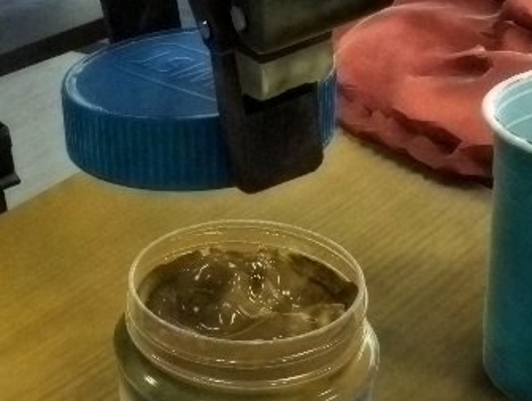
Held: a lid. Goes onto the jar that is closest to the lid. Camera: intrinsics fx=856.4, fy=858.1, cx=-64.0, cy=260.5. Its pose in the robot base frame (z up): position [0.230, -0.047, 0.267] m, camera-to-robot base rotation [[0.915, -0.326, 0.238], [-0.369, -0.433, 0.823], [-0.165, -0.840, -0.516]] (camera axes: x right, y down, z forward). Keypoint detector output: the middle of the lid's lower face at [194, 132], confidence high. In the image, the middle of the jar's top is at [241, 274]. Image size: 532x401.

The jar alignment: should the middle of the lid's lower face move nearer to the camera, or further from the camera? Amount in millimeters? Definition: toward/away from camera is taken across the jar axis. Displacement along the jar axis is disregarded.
16.2 mm nearer
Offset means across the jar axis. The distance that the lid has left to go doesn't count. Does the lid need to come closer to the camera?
Yes.
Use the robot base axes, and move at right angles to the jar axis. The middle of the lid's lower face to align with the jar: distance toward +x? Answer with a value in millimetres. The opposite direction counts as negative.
0.5
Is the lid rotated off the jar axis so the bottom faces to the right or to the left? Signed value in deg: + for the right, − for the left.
1
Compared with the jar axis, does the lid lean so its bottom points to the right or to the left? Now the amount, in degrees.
1° right
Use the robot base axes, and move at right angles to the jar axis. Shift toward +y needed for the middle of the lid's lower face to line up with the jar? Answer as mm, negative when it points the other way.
-20.8
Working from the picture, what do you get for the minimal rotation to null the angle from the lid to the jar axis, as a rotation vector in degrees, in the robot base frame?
[1, 1, 0]
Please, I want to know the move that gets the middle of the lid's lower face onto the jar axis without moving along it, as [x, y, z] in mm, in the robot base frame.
[0.5, -20.8, 0.0]
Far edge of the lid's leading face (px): [197, 84]
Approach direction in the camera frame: [0.17, 0.84, 0.52]
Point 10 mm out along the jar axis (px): [242, 245]
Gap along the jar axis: 37.6 mm
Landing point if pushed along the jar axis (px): [195, 245]
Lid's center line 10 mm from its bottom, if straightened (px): [193, 99]
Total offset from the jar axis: 20.8 mm
